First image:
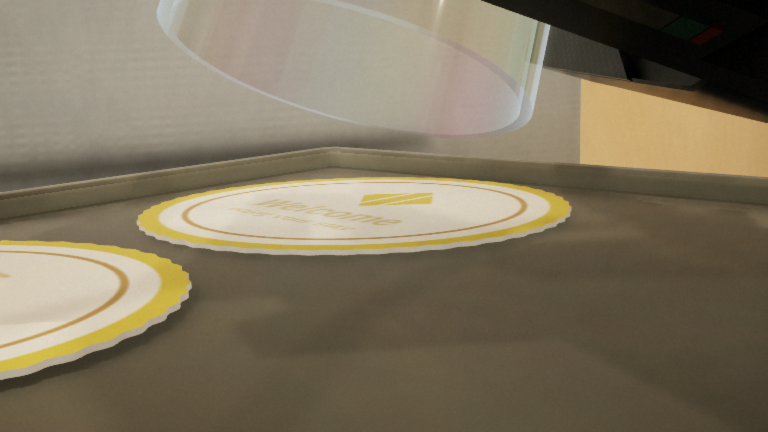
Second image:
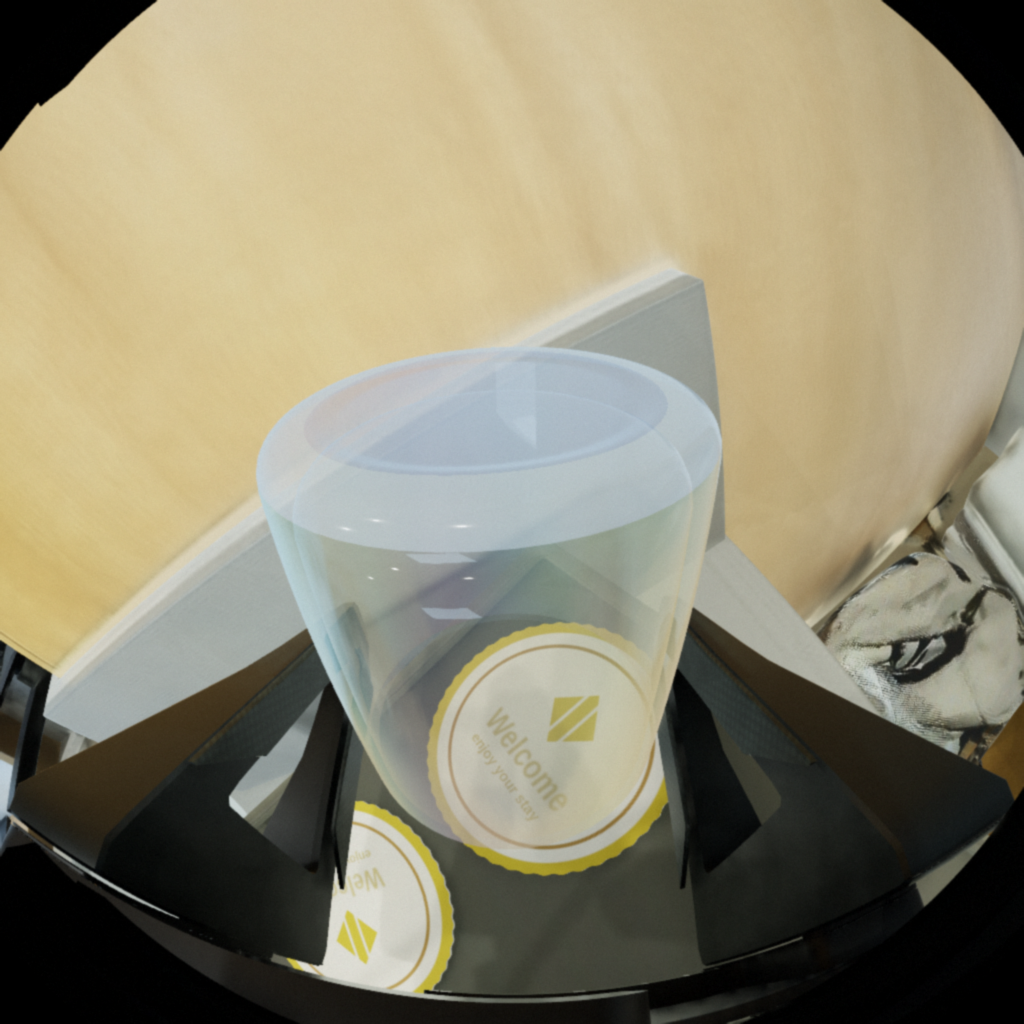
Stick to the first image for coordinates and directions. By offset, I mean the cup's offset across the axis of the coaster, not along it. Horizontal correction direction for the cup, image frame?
right

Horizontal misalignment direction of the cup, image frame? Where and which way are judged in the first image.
left

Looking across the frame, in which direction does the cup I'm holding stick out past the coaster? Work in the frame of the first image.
To the left.

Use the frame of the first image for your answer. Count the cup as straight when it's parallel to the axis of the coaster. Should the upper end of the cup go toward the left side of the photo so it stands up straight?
Yes

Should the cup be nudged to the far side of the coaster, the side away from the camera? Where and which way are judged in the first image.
No

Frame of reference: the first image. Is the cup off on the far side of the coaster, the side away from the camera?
Yes

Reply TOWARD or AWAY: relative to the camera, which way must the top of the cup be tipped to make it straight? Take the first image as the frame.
TOWARD

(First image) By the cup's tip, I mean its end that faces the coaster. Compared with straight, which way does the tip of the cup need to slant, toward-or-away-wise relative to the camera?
Away from the camera

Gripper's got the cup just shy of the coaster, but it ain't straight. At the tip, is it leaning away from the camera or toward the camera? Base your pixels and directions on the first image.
Toward
